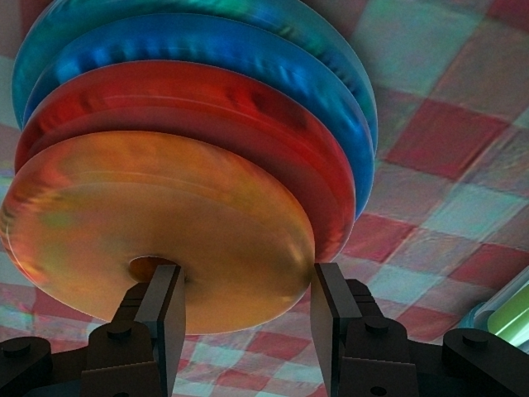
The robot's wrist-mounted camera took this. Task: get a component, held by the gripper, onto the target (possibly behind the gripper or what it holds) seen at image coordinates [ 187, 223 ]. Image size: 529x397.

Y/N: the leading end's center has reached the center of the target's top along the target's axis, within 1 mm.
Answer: yes
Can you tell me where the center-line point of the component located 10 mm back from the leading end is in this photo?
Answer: (160,258)
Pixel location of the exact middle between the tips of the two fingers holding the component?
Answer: (248,304)
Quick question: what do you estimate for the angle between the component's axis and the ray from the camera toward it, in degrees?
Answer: 56.5
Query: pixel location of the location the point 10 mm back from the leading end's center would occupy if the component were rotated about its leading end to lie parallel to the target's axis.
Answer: (160,258)
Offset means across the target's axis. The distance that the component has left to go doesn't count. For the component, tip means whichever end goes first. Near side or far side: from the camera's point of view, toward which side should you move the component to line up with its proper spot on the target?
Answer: Near side
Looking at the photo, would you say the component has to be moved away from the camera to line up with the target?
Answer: No
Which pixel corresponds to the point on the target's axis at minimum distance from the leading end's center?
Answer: (187,225)
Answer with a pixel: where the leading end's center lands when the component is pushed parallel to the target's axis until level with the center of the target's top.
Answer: (167,228)
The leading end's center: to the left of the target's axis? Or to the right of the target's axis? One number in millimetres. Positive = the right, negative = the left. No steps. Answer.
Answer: -5.6
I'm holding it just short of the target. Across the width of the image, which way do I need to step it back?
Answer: To the right.
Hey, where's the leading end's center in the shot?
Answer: (166,229)
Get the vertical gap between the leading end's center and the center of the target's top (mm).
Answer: 0.7
